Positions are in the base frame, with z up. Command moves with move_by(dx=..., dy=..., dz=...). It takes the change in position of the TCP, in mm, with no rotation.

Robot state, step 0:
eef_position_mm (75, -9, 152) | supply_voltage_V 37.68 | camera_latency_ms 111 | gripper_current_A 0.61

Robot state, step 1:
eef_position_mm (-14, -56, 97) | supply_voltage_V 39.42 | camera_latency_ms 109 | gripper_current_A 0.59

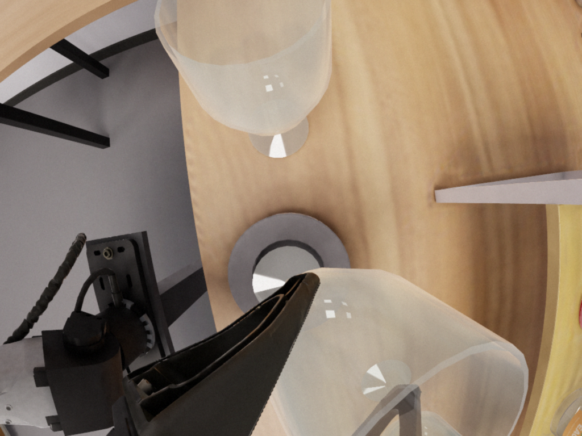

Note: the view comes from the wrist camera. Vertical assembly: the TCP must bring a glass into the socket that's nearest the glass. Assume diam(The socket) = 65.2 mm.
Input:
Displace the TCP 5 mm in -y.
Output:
move_by(dx=0, dy=-5, dz=0)

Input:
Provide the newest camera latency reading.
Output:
109 ms

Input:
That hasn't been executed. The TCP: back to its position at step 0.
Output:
move_by(dx=89, dy=47, dz=55)
